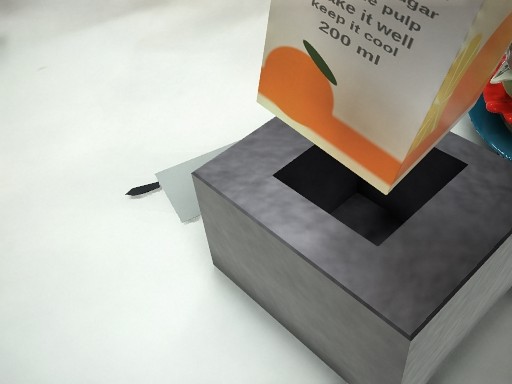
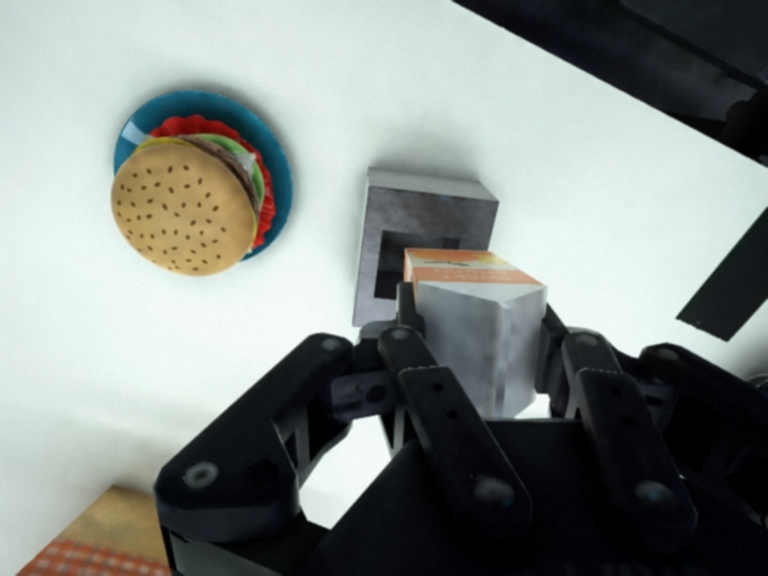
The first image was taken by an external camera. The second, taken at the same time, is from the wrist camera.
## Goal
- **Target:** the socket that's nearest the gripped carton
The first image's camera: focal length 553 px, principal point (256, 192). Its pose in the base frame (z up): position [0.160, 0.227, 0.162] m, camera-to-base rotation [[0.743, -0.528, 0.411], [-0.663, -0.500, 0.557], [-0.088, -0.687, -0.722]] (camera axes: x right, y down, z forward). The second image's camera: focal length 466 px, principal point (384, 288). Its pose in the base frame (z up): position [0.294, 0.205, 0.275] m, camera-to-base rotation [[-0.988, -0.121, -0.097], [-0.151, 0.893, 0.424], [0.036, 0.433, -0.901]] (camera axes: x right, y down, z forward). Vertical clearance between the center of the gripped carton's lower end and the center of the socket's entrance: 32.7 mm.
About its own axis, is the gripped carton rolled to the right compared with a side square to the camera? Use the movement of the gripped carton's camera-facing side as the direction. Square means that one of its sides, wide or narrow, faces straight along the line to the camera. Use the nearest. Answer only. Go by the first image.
No
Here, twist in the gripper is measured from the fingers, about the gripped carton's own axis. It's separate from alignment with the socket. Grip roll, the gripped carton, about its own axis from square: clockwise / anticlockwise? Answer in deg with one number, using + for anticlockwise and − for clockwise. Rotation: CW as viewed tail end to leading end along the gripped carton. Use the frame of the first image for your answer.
0
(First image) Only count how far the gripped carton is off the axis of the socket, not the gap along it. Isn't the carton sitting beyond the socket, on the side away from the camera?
No
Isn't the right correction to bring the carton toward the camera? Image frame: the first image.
No
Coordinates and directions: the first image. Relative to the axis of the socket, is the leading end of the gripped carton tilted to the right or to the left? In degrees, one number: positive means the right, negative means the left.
-13
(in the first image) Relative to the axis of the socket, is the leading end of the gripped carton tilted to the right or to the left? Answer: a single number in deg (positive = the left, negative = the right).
+13
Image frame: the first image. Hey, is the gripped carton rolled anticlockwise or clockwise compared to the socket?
Anticlockwise
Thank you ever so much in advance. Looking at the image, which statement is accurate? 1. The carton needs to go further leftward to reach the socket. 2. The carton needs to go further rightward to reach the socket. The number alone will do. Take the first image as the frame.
2
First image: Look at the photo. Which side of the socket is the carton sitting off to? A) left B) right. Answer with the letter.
A
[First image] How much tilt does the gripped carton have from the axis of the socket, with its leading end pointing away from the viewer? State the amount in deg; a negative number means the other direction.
+5
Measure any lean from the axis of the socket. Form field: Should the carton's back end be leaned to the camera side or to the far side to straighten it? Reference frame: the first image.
The back end should be leaned 5° to the far side.
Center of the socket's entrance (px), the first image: (369, 170)
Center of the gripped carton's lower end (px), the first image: (368, 103)
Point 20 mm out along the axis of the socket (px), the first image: (373, 116)
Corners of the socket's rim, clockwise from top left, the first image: (272, 175), (362, 109), (468, 164), (377, 247)
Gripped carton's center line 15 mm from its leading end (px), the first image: (387, 54)
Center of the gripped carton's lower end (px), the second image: (445, 288)
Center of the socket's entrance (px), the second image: (415, 269)
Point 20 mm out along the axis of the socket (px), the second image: (419, 285)
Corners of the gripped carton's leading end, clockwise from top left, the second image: (405, 248), (490, 250), (484, 327), (401, 325)
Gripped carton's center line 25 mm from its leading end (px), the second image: (453, 301)
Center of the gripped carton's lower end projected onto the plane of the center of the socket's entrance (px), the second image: (435, 261)
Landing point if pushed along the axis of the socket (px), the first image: (361, 197)
